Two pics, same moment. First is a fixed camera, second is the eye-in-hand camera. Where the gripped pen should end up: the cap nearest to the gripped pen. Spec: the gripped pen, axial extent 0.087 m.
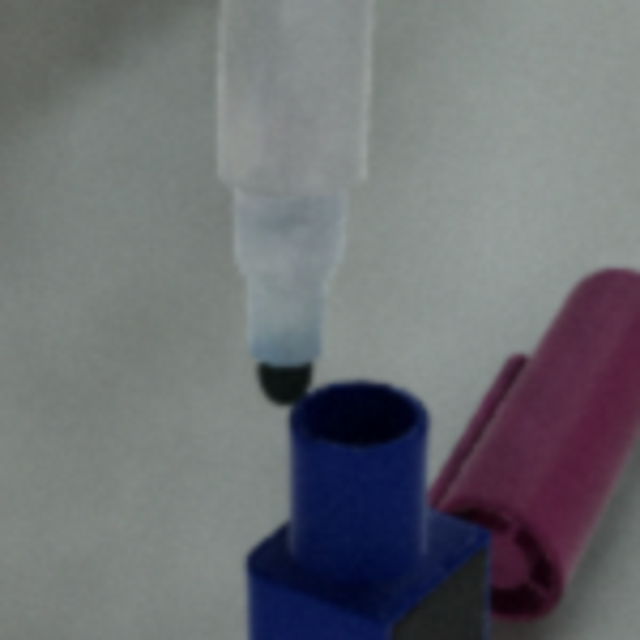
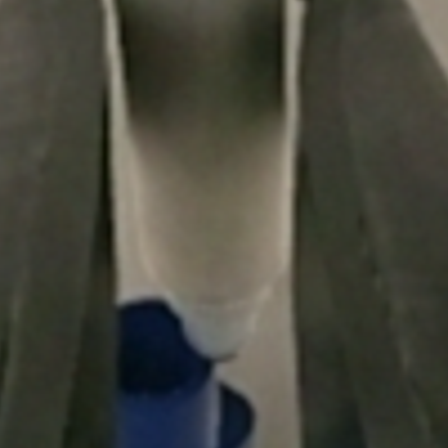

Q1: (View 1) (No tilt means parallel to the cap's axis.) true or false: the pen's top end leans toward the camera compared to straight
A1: false

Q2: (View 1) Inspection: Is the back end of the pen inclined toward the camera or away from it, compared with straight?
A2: The back end is inclined 10.3° away from the camera.

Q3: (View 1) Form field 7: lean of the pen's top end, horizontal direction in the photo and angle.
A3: Right, 1.8°

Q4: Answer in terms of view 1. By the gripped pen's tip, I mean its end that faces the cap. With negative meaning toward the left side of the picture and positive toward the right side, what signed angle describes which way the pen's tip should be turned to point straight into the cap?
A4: +1.8°

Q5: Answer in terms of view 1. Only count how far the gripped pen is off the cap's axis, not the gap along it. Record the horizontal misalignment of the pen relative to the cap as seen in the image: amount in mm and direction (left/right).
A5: 4.8 mm left
